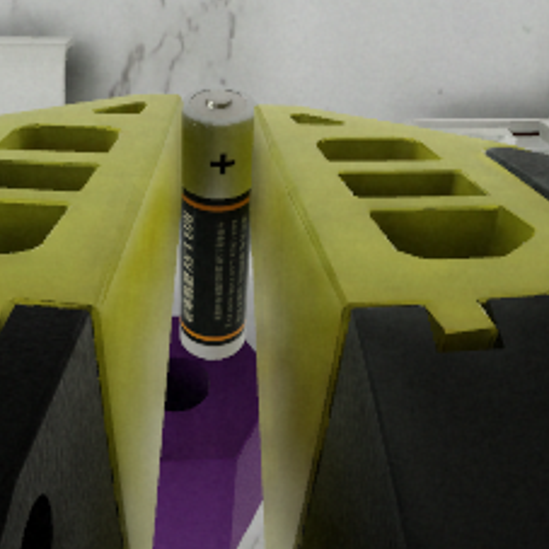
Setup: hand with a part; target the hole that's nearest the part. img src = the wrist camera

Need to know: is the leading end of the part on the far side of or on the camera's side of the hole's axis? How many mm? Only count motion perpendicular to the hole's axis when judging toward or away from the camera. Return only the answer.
0.6 mm to the far side

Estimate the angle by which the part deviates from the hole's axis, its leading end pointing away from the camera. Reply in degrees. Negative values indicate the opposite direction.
-5

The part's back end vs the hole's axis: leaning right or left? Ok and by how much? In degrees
1° right
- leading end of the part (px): (212, 338)
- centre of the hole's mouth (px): (176, 383)
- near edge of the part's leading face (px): (213, 362)
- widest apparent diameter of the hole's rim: 68 px
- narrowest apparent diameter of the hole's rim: 54 px
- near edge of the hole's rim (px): (176, 411)
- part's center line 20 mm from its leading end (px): (215, 245)
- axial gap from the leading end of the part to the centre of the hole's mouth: 12.1 mm
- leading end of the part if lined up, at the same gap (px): (174, 342)
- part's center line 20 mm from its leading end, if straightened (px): (213, 253)
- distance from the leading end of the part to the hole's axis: 6.1 mm
